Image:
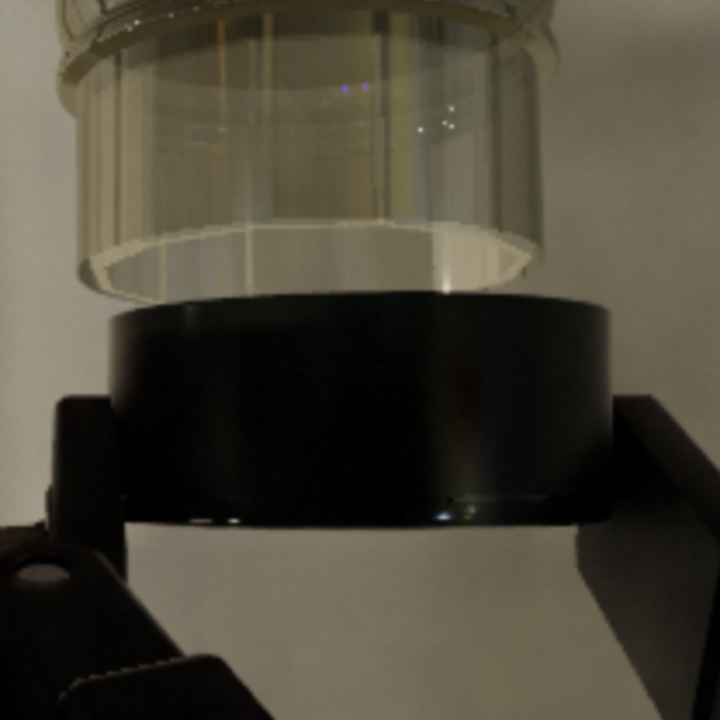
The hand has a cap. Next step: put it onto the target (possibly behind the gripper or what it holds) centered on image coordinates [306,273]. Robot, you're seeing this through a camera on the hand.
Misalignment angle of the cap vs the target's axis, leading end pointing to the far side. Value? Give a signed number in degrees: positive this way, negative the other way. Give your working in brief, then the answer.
If it were straight, the cap would be seen about 80° from end-on
It's seen about 85° from end-on
Its rear end leans 85 - 80 = 5° to the far side, so its leading end points to the near side
Answer: -5
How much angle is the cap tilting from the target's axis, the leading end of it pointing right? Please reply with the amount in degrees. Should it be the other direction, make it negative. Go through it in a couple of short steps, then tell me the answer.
Leading end at (352, 318)
20 mm back along its center line: (353, 500)
If it were straight, that would be at (357, 500)
The difference has a component of 3.2 px left
At about 9.27 px/mm, that's 3.2 / 9.27 = 0.3 mm
Its rear end leans asin(0.3 / 20) = 1° that way, so its leading end points right
Answer: +1
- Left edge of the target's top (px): (90, 281)
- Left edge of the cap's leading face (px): (108, 322)
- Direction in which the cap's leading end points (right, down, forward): [0.00, -1.00, 0.02]
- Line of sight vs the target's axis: 78 degrees
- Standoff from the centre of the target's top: 5.1 mm
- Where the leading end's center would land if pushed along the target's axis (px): (351, 273)
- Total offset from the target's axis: 4.9 mm
